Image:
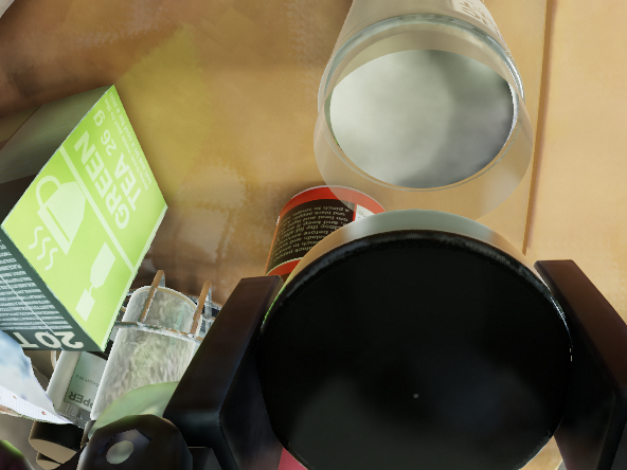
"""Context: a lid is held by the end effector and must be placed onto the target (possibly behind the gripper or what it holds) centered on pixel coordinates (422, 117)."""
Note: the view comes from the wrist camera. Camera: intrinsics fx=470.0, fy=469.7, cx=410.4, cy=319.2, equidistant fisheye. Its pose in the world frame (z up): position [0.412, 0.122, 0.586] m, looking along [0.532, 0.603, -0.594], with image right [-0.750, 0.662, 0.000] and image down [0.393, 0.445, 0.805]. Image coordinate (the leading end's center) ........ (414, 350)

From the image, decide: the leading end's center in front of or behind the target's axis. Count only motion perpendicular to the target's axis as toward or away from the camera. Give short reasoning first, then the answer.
Leading end at (414, 350), target at (422, 117)
Gap along the axis ≈ 45.8 mm
Pushed straight on, it lands at (413, 175)
Its miss has a component of 57.8 px away from the viewer
Scale that way ≈ 3.89 px/mm
Offset = 57.8 / 3.89 = 14.9 mm
Answer: behind
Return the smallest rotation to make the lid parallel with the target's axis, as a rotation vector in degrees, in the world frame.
[-21, 19, 0]
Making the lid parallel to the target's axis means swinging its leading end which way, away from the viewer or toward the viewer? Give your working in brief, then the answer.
If it were straight, the lid would be seen about 57° from end-on
It's seen about 29° from end-on
Its rear end leans 57 - 29 = 28° toward the viewer, so its leading end points away from the viewer
Answer: toward
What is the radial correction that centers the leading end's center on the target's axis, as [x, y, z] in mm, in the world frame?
[-11.2, -10.0, 0.0]
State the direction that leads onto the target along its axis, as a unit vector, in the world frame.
[0.00, 0.00, -1.00]
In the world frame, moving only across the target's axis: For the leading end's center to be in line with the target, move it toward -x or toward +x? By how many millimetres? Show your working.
Move to the right ≈ 2.1 mm, along [-0.77, 0.64, 0.00]
Move away from the viewer ≈ -14.8 mm, along [0.64, 0.77, 0.00]
x: 2.1 × -0.77 + -14.8 × 0.64 = -11.1 mm
Answer: 11.1 mm -x
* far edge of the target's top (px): (423, 188)
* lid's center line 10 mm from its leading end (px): (415, 385)
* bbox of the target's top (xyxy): [329, 32, 513, 188]
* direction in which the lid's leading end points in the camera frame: [-0.01, -0.43, 0.90]
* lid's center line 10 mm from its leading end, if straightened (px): (414, 407)
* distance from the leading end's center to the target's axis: 15.0 mm
